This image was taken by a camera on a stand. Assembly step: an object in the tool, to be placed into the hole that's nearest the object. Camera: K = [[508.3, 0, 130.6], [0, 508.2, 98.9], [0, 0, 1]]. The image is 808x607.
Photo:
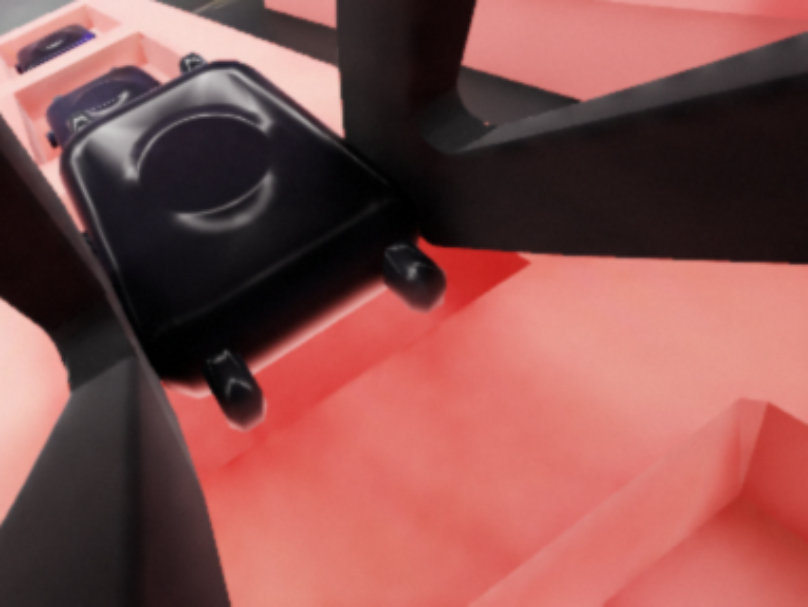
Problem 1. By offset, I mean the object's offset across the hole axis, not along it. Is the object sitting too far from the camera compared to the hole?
No
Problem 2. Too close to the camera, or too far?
Too close.
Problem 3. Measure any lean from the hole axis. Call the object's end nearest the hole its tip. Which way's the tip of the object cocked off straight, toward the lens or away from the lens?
Away
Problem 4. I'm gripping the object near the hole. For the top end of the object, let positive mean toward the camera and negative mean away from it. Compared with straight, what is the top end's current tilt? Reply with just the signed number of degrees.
14
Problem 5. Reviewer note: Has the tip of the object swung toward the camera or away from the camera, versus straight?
The tip has swung 14° away from the camera.
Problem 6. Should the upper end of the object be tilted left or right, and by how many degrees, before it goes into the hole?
Left, 3 degrees
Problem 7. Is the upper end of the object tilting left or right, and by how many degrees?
Right, 3 degrees
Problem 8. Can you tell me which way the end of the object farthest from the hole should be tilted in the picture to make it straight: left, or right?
Left
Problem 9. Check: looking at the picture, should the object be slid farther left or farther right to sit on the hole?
Farther left
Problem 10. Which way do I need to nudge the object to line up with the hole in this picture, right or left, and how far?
Left, 1.0 mm
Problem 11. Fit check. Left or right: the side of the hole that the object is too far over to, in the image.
Right
